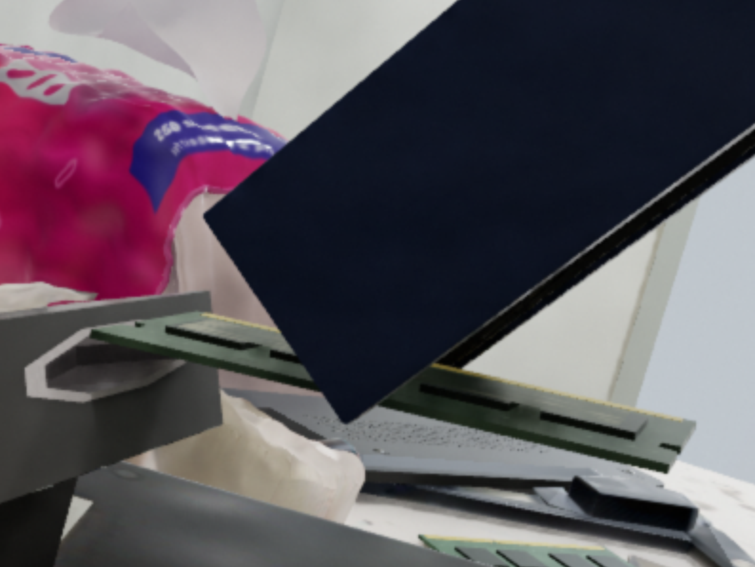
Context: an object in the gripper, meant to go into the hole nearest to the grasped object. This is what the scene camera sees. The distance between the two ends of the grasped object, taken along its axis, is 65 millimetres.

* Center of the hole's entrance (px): (117, 358)
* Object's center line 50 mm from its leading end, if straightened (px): (548, 288)
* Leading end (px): (147, 323)

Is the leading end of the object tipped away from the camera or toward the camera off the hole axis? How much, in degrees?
Toward, 1.2 deg
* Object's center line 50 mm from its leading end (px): (545, 414)
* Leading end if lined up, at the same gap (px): (125, 357)
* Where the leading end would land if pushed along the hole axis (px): (139, 324)

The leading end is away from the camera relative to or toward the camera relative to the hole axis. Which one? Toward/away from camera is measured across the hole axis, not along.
Away

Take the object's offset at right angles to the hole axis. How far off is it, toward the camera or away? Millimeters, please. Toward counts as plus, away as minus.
-6.3 mm
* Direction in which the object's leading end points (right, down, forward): [-0.92, -0.17, 0.36]

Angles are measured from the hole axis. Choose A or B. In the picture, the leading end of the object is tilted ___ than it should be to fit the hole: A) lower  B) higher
B

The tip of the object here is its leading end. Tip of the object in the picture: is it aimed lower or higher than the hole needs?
higher
